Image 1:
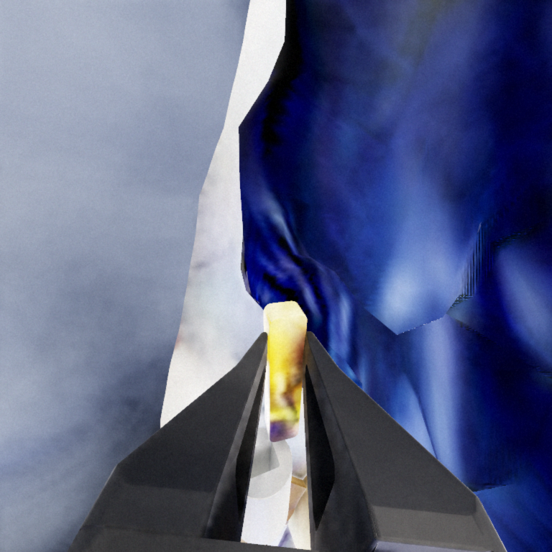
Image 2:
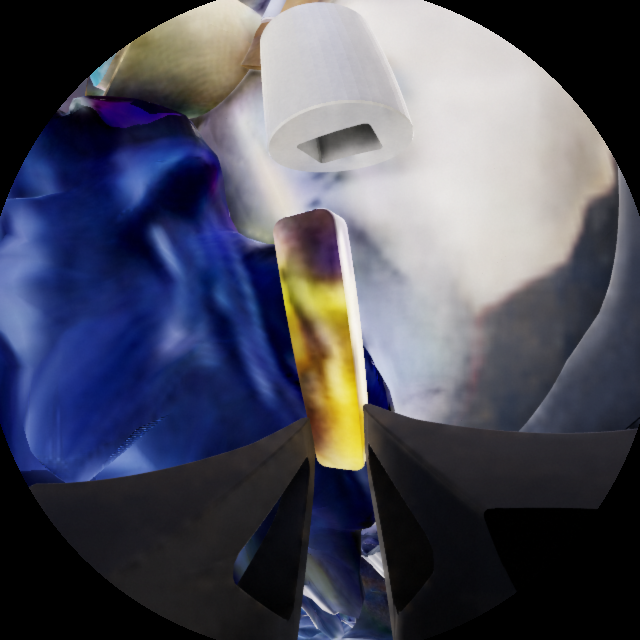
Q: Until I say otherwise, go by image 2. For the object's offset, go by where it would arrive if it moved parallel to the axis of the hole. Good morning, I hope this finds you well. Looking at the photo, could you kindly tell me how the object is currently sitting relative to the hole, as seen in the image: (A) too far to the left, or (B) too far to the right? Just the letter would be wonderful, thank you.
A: A

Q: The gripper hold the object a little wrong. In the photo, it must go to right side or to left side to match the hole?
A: Right side

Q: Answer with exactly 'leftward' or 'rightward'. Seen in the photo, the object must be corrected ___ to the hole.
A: rightward

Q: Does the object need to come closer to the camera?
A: Yes.

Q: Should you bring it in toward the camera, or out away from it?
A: In toward the camera

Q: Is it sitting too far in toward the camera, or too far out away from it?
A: Too far out away from it
